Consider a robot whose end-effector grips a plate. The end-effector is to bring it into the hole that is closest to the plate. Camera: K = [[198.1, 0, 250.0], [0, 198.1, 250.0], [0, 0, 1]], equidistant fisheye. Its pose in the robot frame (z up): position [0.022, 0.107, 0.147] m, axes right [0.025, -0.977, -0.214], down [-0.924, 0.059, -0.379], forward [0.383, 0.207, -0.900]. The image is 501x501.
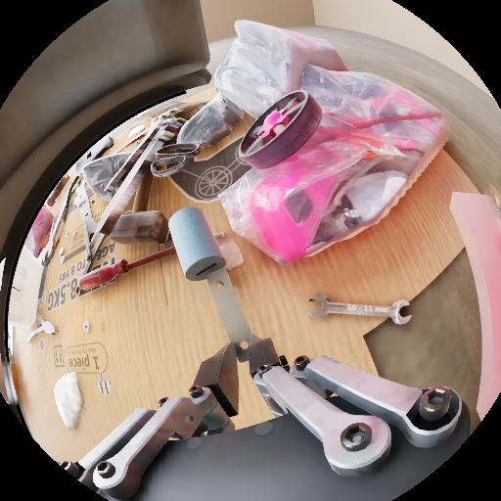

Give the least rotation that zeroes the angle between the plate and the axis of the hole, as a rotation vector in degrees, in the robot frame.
[-2, 4, 5]

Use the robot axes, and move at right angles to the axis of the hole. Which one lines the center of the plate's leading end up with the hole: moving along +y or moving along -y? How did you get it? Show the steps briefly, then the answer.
Move right ≈ -5.8 mm, along [0.47, -0.85, -0.24]
Move to the far side ≈ -1.9 mm, along [-0.12, 0.21, -0.97]
y: -5.8 × -0.85 + -1.9 × 0.21 = 4.5 mm
Answer: +y

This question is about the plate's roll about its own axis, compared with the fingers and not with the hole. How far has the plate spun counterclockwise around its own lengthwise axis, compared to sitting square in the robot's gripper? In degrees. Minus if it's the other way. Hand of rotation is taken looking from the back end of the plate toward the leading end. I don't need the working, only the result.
3

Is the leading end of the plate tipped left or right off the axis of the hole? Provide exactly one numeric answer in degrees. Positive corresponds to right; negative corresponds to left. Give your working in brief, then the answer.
Leading end at [215, 271]
50 mm back along its center line: [240, 335]
If it were straight, that would be at [245, 333]
The difference has a component of 5.1 px left
At about 1.49 px/mm, that's 5.1 / 1.49 = 3.4 mm
Its back end leans asin(3.4 / 50) = 4° that way, so its leading end points right
Answer: 4

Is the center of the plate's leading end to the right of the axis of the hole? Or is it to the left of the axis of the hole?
right

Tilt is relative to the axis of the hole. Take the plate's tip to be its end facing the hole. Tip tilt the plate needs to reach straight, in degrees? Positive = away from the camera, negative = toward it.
+6°

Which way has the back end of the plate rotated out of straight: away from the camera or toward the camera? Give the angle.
Away from the camera, 6°

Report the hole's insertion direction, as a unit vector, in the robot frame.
[0.88, 0.48, 0.00]
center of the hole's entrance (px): [206, 269]
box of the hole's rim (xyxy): [194, 262, 217, 276]
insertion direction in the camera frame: [-0.45, -0.78, 0.43]
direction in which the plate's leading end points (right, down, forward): [-0.38, -0.85, 0.36]
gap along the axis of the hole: 3.5 mm
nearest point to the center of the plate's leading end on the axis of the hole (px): [207, 273]
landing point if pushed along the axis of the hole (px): [213, 267]
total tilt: 7 deg
